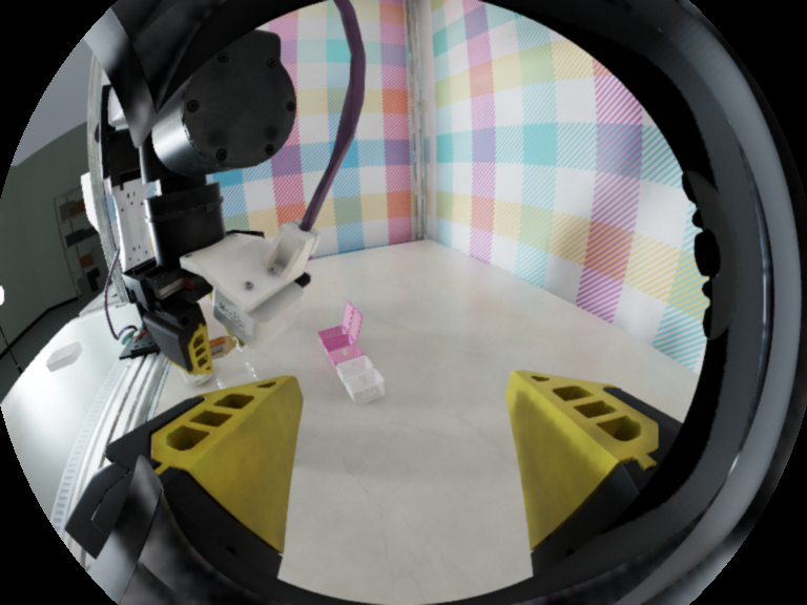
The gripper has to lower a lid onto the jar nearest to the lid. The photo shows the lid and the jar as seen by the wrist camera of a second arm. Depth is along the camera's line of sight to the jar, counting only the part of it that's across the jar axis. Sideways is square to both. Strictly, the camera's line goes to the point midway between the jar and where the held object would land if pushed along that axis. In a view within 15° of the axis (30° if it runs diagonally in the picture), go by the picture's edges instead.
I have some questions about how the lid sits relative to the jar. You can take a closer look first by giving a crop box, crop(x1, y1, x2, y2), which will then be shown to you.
crop(160, 300, 270, 410)
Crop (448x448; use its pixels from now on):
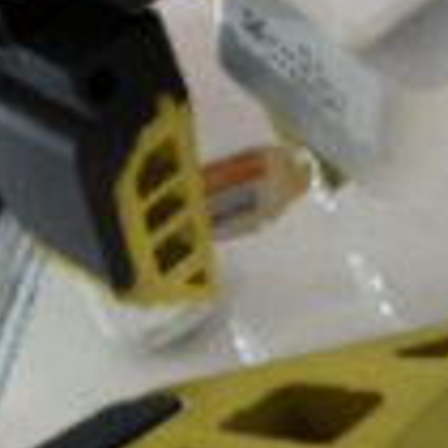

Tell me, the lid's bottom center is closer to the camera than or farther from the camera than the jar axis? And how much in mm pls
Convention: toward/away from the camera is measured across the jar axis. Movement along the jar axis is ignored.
18.1 mm farther

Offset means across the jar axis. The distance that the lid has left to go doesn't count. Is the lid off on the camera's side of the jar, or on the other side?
the other side

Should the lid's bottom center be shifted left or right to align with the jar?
Right

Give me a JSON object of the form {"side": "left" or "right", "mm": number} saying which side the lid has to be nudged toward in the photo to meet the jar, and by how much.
{"side": "right", "mm": 4.2}

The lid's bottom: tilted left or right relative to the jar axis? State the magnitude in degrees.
1° left
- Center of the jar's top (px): [299, 292]
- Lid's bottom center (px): [259, 245]
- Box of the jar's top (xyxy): [230, 244, 370, 344]
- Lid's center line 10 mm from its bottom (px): [245, 208]
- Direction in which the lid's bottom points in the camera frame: [-0.01, 0.89, 0.46]
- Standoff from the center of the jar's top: 3.7 mm
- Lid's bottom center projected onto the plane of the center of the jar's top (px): [265, 258]
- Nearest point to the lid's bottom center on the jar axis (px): [293, 278]
